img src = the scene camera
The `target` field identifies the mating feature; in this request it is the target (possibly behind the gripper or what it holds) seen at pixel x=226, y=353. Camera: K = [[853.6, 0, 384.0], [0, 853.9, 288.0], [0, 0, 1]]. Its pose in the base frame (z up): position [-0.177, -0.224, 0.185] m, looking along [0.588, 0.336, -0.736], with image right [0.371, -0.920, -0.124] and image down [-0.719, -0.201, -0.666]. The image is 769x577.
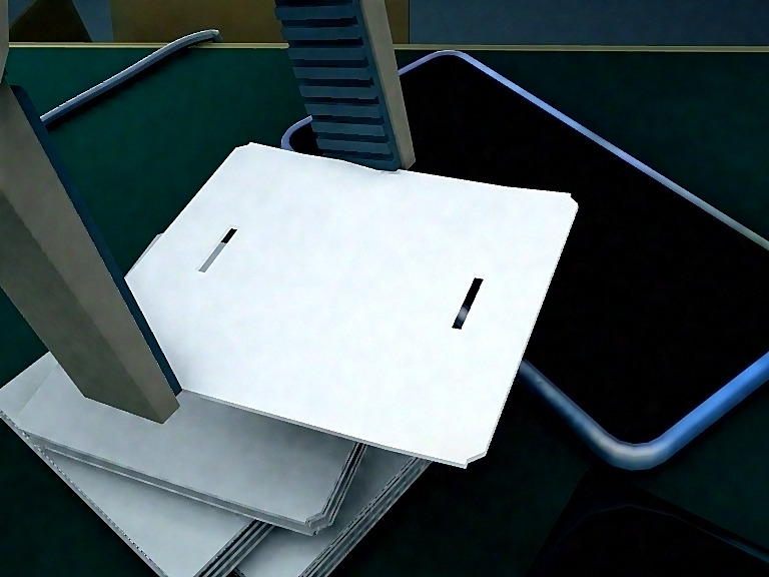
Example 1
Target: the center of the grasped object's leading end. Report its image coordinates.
x=336, y=277
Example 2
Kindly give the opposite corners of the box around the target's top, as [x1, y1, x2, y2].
[8, 227, 431, 528]
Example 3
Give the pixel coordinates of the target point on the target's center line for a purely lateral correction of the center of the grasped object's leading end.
x=180, y=243
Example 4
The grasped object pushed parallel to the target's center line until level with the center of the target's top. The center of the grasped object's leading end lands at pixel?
x=364, y=389
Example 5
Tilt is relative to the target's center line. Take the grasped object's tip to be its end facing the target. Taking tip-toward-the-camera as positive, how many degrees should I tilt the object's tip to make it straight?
-3 degrees
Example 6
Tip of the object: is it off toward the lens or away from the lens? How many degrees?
Toward the lens, 3°
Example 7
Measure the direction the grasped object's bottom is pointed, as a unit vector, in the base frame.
[-0.06, 0.00, -1.00]
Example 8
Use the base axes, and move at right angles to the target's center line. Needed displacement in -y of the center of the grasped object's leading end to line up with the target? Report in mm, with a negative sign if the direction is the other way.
-35
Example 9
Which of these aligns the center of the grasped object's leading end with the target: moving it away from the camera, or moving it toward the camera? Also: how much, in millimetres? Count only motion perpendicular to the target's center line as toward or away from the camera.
Away, 23 mm
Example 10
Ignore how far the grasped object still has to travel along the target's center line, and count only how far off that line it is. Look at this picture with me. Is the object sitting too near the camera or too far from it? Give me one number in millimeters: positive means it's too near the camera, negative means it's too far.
+23 mm
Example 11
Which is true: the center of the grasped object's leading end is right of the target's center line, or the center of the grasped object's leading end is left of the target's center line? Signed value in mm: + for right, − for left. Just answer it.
27
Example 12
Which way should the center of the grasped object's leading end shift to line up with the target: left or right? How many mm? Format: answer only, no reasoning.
Left, 27 mm
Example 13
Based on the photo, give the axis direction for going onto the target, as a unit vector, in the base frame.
[0.00, 0.00, -1.00]
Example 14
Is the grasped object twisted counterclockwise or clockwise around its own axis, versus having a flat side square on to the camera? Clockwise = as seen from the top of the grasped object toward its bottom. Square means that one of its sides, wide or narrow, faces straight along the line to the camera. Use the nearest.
Clockwise
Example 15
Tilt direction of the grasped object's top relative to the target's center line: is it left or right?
Right
